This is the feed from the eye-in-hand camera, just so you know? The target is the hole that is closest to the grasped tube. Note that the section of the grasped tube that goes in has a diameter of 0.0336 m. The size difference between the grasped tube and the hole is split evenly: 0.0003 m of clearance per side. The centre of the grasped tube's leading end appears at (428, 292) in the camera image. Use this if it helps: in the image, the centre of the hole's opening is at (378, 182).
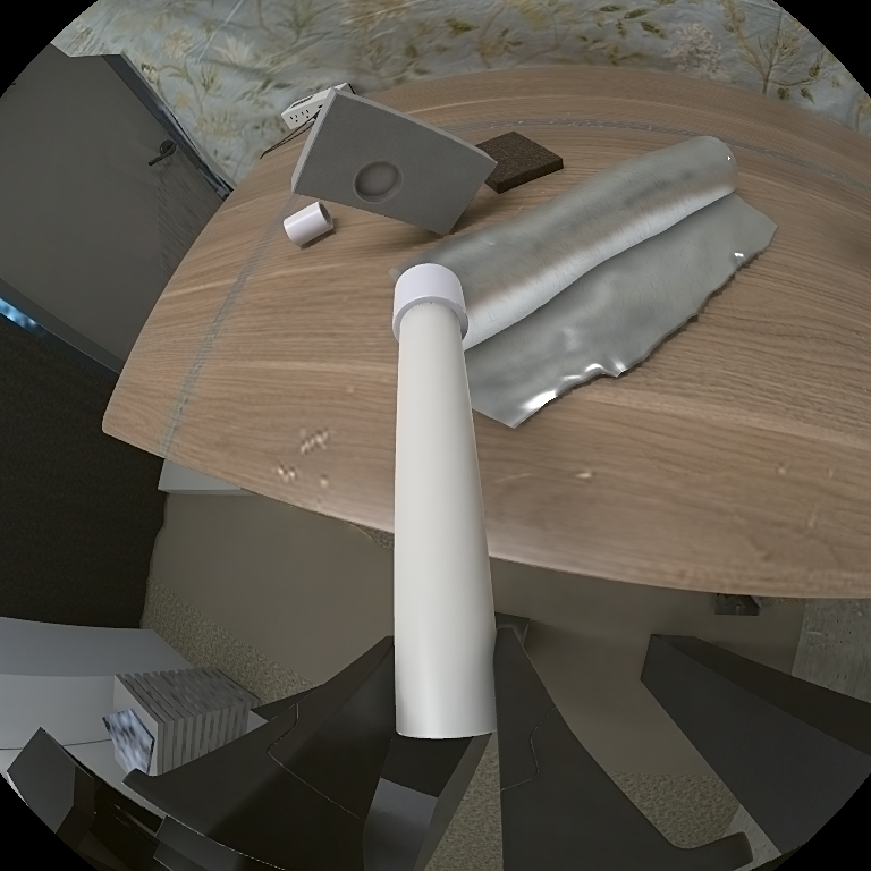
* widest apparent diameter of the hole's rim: 49 px
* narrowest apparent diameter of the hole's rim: 40 px
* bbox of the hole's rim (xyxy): [354, 160, 401, 202]
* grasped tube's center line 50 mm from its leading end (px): (431, 356)
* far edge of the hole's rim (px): (387, 199)
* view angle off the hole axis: 26°
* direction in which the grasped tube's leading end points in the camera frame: [-0.04, -0.80, 0.60]
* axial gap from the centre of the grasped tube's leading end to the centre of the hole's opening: 120.0 mm
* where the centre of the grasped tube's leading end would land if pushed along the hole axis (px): (379, 192)
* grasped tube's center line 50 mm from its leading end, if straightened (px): (462, 367)

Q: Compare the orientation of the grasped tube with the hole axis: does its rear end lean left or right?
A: left

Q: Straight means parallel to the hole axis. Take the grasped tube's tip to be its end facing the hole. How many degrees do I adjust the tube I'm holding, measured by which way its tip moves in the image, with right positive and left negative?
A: -11°

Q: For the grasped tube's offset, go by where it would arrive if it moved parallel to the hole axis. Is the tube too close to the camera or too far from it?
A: Too far

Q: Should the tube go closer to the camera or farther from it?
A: Closer

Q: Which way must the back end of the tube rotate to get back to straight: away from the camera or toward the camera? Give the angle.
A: Away from the camera, 15°
